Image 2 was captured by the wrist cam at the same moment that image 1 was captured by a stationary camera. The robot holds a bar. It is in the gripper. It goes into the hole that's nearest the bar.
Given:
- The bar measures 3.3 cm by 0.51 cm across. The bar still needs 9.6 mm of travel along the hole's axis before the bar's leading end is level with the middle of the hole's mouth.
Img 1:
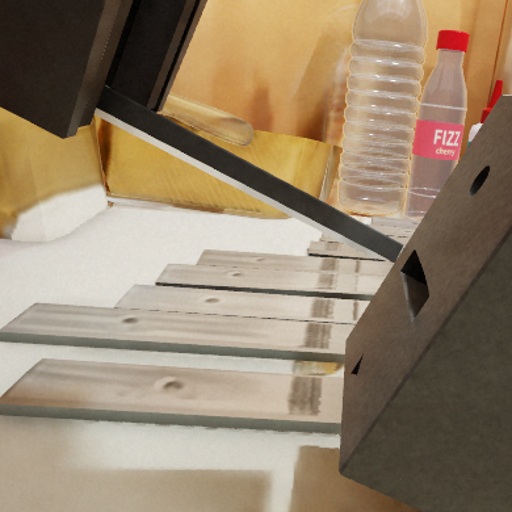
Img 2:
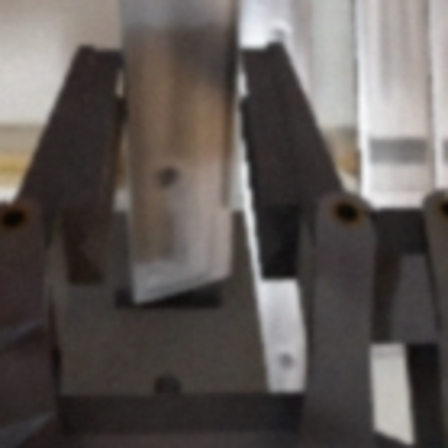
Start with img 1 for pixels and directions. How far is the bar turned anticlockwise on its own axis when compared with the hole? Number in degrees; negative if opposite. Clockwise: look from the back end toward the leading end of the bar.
17
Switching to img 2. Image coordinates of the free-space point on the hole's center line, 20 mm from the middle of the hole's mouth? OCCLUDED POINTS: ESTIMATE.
(168, 255)
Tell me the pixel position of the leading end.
(181, 283)
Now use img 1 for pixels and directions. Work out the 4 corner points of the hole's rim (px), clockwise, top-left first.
(415, 247), (431, 294), (411, 323), (400, 271)
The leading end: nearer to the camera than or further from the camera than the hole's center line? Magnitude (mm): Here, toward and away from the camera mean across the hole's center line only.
Further, 3.8 mm
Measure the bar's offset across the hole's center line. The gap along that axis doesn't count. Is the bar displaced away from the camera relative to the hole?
Yes
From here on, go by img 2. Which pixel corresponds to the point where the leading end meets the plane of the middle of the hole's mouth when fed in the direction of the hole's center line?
(180, 303)
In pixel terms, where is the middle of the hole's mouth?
(167, 298)
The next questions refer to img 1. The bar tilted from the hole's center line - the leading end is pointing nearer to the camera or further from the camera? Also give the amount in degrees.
Further, 1 degree
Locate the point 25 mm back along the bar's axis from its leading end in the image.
(295, 203)
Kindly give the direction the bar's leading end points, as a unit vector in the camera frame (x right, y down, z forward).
[0.87, 0.43, 0.23]
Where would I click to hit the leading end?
(384, 250)
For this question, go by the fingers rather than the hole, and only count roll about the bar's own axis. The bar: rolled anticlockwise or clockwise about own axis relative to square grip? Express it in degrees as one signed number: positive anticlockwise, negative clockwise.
18
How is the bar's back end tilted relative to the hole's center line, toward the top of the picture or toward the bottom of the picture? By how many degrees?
Down, 2 degrees
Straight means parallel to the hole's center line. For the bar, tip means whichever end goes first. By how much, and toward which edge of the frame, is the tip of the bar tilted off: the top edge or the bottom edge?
2° toward the top edge
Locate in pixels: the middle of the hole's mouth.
(413, 281)
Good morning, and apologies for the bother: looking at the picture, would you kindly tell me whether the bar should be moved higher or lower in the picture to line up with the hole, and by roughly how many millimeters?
Lower, by 3.2 mm
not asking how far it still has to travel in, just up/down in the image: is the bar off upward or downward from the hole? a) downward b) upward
b
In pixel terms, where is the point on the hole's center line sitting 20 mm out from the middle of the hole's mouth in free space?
(344, 242)
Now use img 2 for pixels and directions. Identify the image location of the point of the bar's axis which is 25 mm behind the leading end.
(181, 225)
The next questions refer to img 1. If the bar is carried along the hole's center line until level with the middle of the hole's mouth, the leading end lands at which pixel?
(416, 268)
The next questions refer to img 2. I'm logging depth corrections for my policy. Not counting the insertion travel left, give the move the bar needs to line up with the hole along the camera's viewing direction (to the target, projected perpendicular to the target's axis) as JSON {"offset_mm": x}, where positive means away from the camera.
{"offset_mm": 2.0}
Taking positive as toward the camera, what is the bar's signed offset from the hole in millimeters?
+2.0 mm
